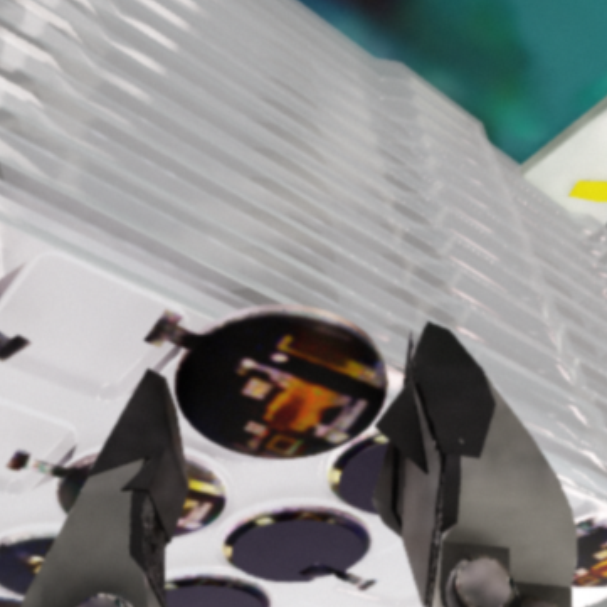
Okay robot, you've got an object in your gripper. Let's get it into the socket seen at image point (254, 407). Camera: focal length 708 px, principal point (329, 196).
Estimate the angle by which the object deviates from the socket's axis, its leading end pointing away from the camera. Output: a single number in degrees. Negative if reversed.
5

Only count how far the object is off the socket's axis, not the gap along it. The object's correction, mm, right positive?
-6 mm

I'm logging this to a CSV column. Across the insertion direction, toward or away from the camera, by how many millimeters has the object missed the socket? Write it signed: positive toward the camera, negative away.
19

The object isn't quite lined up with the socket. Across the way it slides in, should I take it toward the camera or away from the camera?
away

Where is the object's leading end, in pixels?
(282, 381)

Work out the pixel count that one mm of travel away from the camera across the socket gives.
2.5

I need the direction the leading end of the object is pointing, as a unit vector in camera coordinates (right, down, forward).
[-0.04, -0.55, 0.84]

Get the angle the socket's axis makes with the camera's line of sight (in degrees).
55°

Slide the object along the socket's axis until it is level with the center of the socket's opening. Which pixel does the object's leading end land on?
(282, 357)
